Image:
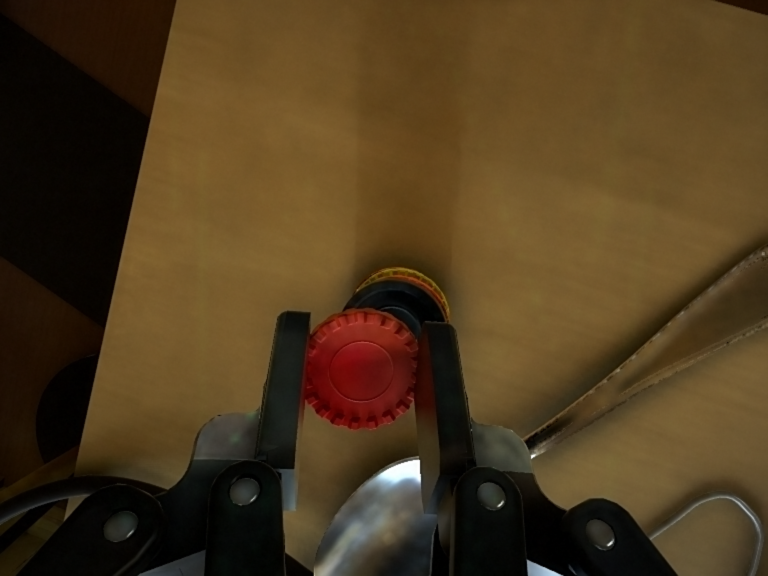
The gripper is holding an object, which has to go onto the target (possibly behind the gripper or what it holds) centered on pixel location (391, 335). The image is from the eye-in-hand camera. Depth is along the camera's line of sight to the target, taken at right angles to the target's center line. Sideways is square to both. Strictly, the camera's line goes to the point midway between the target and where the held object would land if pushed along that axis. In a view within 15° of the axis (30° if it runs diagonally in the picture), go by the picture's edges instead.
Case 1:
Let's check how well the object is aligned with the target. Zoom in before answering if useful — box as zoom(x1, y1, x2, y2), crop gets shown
zoom(300, 240, 590, 530)
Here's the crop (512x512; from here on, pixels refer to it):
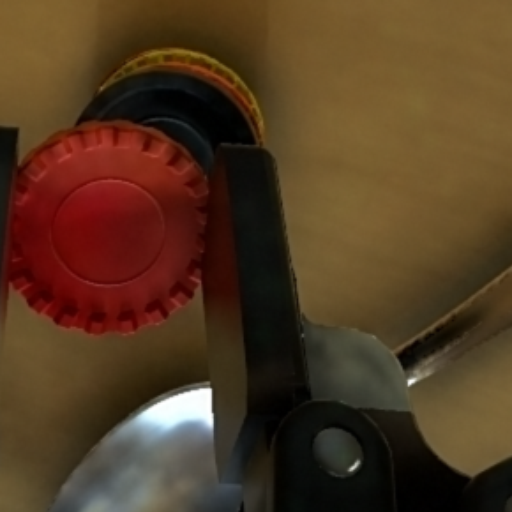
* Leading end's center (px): (108, 221)
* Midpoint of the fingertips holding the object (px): (114, 174)
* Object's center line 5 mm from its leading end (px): (109, 235)
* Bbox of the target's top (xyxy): [65, 70, 260, 263]
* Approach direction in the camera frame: [0.12, -0.16, 0.98]
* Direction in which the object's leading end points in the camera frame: [-0.08, -0.24, 0.97]
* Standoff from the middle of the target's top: 1.5 cm
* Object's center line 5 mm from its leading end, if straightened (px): (102, 232)
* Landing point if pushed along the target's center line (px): (123, 194)
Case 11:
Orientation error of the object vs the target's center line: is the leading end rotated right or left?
Left
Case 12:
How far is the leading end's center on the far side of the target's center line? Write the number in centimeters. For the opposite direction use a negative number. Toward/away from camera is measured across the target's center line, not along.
0.7
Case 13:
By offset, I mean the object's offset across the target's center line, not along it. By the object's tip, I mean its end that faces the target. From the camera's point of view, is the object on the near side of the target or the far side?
The far side.
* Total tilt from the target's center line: 12°
